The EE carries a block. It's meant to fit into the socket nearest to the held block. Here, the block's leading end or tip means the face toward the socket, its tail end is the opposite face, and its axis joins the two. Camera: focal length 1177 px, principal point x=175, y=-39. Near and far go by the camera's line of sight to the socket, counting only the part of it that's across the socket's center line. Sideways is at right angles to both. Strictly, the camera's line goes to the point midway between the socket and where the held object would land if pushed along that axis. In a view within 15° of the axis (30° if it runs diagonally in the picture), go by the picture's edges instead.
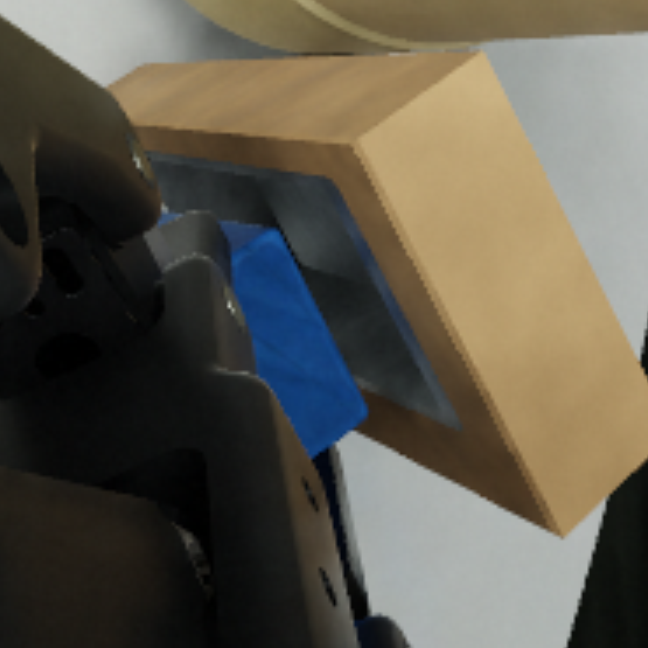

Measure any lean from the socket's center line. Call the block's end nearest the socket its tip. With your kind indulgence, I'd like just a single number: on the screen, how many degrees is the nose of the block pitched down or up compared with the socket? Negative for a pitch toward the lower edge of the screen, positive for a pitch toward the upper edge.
-2°
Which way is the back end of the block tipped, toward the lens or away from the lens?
Toward the lens
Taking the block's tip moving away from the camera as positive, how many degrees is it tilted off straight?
2°
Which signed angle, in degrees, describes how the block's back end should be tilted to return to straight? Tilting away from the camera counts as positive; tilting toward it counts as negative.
+2°
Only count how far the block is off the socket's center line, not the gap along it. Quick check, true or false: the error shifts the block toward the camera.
False
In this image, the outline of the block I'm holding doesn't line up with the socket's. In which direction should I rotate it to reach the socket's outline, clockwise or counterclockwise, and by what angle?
Clockwise, 2°.
